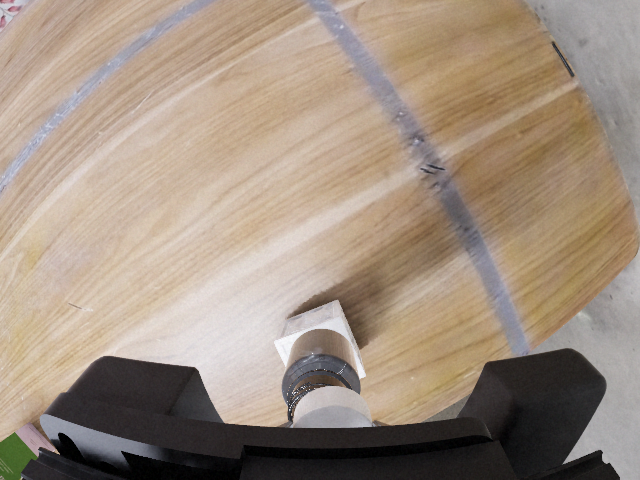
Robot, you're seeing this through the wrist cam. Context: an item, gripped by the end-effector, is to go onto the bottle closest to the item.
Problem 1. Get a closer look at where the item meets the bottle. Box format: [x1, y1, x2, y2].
[250, 330, 400, 480]
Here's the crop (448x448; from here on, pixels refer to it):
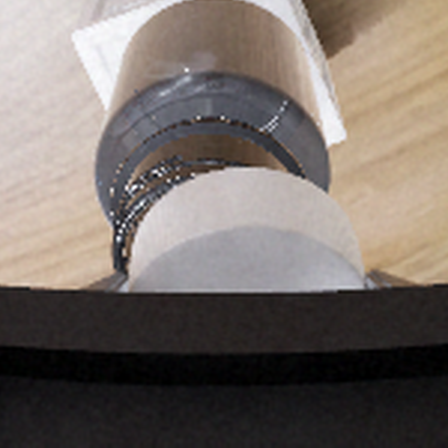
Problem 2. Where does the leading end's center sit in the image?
[245, 263]
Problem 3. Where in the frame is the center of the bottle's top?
[209, 259]
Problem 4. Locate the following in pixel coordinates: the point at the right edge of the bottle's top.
[309, 258]
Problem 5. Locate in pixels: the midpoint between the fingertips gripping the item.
[240, 295]
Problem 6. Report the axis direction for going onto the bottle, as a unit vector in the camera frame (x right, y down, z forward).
[0.02, -0.06, 1.00]
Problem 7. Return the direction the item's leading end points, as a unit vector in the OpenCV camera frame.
[0.01, -0.04, 1.00]
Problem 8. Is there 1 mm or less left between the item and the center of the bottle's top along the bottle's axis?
No
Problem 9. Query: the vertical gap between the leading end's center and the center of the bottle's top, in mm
4.2 mm
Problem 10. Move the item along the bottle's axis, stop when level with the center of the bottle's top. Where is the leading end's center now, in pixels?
[245, 249]
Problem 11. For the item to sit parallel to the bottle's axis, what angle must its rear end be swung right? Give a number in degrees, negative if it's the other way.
0
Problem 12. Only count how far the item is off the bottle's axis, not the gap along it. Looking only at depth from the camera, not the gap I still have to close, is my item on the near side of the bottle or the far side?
It's on the near side.
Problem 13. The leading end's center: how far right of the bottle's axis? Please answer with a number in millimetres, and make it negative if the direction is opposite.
6.0
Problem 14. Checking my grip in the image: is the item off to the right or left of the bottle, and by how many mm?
Right, 6.0 mm
